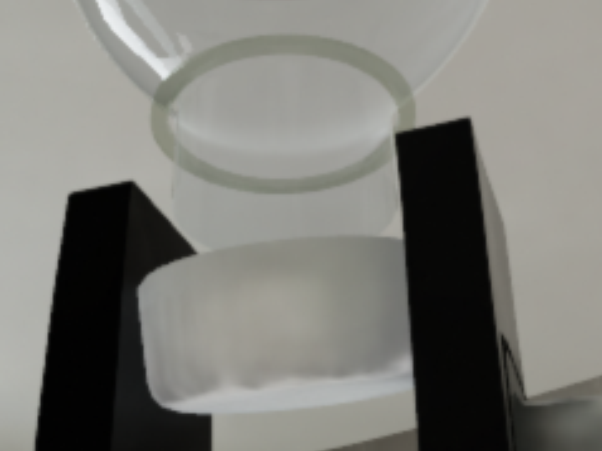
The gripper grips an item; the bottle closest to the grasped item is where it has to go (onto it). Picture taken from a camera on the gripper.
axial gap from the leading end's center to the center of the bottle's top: 7 mm
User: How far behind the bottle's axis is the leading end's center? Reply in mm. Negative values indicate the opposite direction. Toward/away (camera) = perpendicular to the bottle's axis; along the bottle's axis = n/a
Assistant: 0
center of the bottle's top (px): [285, 209]
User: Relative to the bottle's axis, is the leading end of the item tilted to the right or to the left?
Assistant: left
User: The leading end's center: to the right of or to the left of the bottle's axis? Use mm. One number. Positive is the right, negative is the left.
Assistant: 0
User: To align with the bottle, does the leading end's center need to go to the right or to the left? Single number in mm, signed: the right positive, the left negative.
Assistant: 0
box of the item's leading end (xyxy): [137, 233, 436, 306]
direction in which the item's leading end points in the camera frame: [-0.11, -0.91, 0.41]
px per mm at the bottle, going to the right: 10.2
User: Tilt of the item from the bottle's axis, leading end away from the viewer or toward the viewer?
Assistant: toward
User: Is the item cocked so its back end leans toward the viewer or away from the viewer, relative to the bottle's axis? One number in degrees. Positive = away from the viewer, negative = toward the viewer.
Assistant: 14
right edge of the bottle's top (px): [399, 206]
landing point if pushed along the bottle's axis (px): [286, 209]
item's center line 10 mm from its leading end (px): [299, 379]
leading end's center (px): [287, 275]
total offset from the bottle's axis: 0 mm
